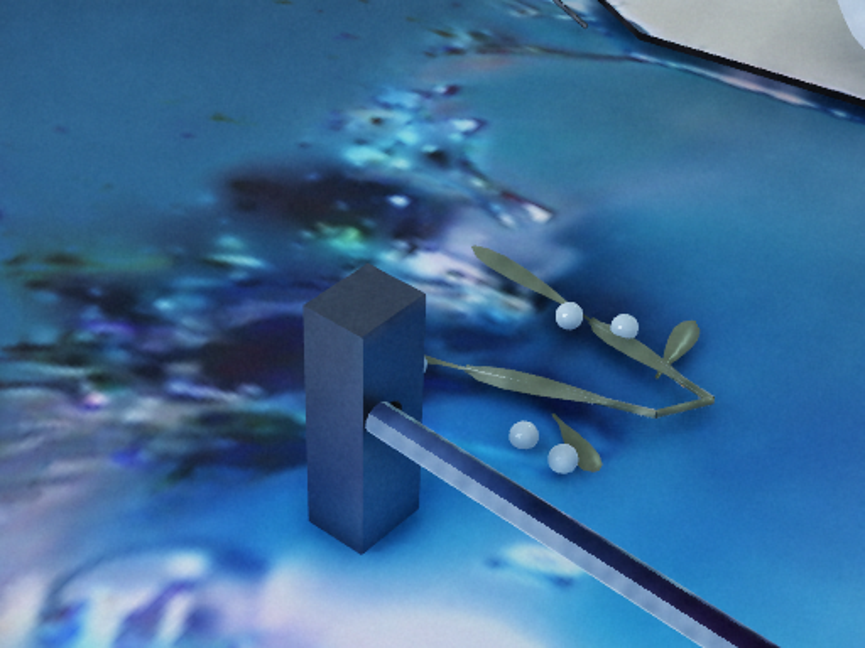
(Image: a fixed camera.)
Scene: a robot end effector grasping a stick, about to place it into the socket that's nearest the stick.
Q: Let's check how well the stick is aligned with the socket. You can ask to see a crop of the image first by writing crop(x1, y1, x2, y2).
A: crop(290, 330, 460, 500)
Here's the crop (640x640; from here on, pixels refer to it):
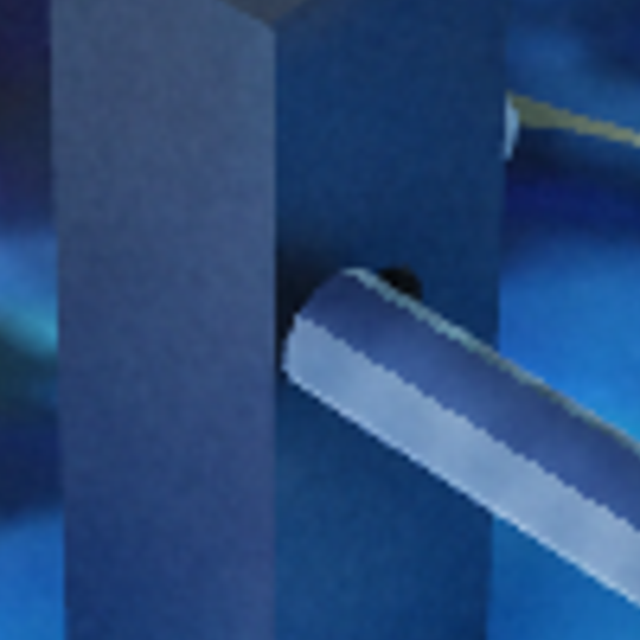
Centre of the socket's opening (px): (370, 336)
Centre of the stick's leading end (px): (328, 325)
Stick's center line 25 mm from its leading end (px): (571, 479)
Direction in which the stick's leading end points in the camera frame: [-0.76, -0.44, 0.47]
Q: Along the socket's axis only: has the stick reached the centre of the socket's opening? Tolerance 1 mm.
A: Yes
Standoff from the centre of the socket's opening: 0.5 mm
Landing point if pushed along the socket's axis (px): (323, 322)
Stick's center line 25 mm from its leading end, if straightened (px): (573, 468)
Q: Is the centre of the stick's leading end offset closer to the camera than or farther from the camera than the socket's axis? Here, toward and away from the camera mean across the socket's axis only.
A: Closer
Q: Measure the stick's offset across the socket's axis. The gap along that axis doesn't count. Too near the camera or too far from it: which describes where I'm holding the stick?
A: Too near the camera.
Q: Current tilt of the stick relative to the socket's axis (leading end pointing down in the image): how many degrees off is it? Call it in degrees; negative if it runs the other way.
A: -2
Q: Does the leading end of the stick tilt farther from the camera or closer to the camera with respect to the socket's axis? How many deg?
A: Closer, 1°
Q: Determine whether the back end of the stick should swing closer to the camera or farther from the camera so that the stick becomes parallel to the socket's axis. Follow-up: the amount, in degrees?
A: Closer, 1°
